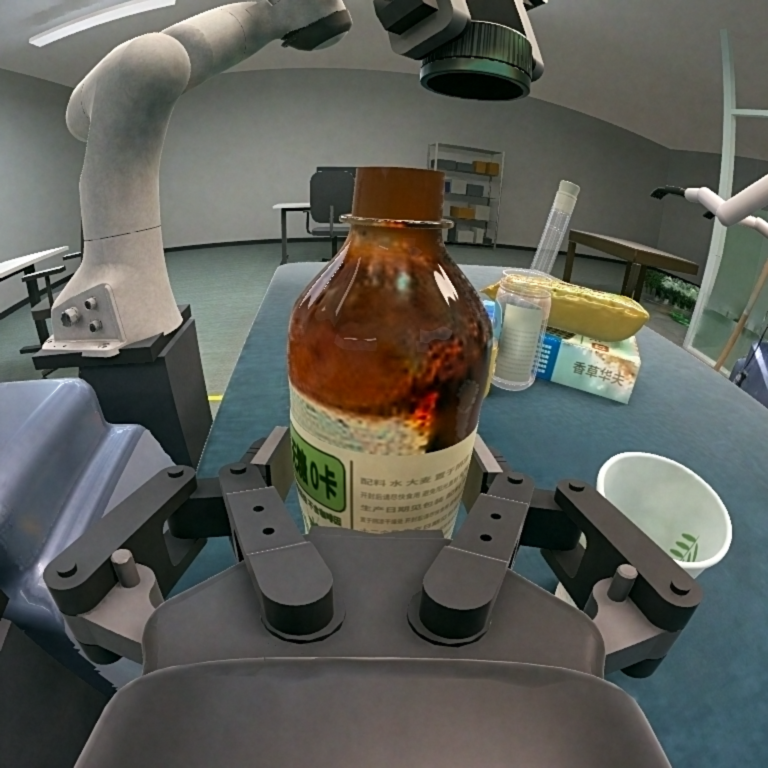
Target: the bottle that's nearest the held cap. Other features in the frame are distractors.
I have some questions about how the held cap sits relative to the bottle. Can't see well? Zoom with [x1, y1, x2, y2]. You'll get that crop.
[300, 0, 660, 360]
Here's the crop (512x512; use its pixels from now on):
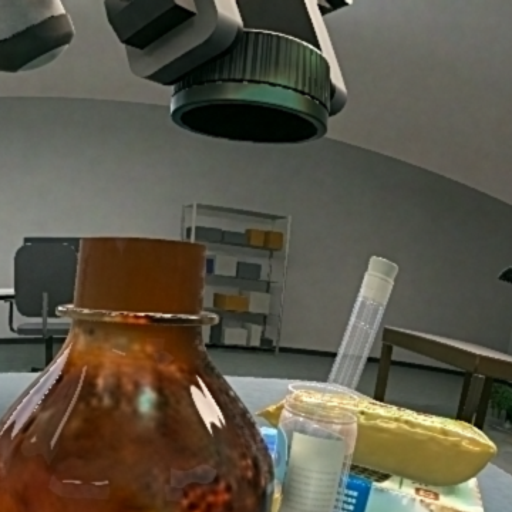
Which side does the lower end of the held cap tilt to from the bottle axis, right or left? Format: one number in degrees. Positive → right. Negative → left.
0
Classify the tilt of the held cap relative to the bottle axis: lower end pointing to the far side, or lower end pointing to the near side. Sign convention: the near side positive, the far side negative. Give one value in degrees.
1
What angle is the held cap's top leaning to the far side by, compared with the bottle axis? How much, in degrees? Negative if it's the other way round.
1
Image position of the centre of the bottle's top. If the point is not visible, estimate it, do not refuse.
(143, 241)
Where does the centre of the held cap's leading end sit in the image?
(248, 124)
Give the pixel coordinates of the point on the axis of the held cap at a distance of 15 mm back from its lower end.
(251, 60)
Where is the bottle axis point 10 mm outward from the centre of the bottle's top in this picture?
(146, 193)
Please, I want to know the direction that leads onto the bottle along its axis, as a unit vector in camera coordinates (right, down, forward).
[-0.04, 0.88, 0.48]
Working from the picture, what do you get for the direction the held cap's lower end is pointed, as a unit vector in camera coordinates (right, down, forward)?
[-0.05, 0.88, 0.47]
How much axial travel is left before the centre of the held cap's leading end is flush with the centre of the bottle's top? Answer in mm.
26.8 mm
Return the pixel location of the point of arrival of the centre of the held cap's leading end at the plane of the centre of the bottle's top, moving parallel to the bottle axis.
(241, 249)
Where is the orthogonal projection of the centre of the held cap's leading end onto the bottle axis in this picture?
(149, 116)
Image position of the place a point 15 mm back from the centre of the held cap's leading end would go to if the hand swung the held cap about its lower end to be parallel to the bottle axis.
(251, 60)
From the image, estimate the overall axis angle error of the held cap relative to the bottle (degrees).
1°
